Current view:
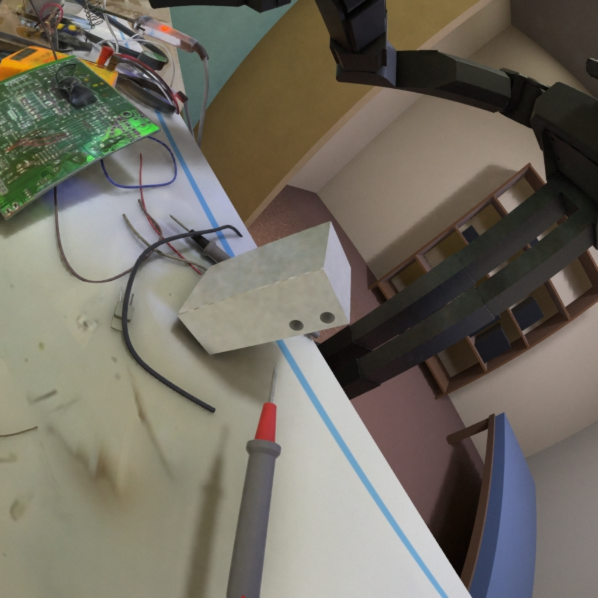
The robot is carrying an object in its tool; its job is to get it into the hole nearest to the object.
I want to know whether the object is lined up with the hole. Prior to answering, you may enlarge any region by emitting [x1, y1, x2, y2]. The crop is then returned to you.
[220, 310, 350, 440]
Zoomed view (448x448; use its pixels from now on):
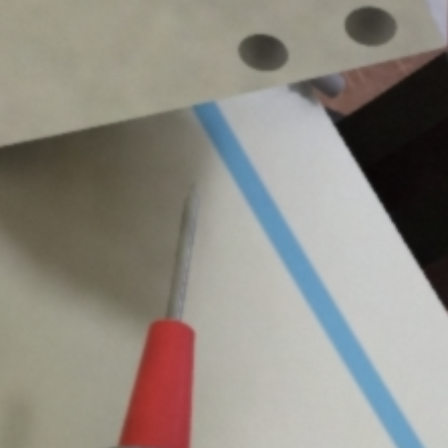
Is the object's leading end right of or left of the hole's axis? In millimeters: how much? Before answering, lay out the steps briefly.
Leading end at (194, 180), hole at (263, 53)
Gap along the axis ≈ 24.6 mm
Pushed straight in, it lands at (228, 55)
Its miss has a component of 33.5 px left
Scale that way ≈ 6.74 px/mm
Offset = 33.5 / 6.74 = 5.0 mm
Answer: 5.0 mm left
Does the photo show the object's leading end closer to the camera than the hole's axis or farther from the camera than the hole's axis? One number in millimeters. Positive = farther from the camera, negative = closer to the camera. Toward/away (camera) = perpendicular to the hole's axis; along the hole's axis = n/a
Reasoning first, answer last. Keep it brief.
Leading end at (194, 180), hole at (263, 53)
Gap along the axis ≈ 24.6 mm
Pushed straight in, it lands at (228, 55)
Its miss has a component of 10.5 px farther from the camera
Scale that way ≈ 4.81 px/mm
Offset = 10.5 / 4.81 = 2.2 mm
Answer: 2.2
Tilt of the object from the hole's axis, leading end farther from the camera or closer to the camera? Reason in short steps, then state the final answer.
If it were straight, the object would be seen about 52° from end-on
It's seen about 56° from end-on
Its rear end leans 56 - 52 = 4° farther from the camera, so its leading end points closer to the camera
Answer: Closer
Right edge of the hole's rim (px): (288, 59)
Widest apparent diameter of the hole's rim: 50 px
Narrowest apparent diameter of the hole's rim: 36 px
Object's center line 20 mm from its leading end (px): (173, 314)
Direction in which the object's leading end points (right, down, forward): [0.09, -0.69, 0.72]
